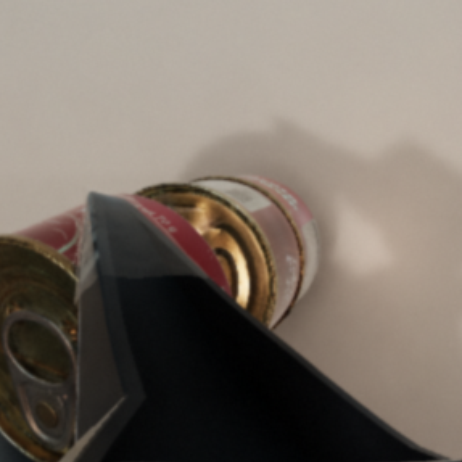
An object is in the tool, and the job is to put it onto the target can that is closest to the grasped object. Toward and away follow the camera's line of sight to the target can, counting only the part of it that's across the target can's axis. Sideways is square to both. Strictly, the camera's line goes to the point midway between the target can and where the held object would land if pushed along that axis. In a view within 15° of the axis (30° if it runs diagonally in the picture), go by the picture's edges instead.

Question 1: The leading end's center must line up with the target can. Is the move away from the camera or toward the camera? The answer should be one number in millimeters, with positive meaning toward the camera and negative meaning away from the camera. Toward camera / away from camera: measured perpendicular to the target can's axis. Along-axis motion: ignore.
0.0
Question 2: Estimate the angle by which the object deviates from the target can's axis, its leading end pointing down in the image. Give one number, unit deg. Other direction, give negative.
-4
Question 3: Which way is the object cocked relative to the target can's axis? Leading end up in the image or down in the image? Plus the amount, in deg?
up, 4°
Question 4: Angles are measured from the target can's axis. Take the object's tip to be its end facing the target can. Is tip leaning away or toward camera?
toward
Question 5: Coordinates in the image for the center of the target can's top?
[176, 284]
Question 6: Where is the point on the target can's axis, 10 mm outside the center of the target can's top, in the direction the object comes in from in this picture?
[161, 291]
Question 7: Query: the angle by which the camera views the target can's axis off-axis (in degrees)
24°
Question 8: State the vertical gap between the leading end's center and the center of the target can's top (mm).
19.6 mm
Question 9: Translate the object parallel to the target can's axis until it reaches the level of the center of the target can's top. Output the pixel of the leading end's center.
[175, 282]
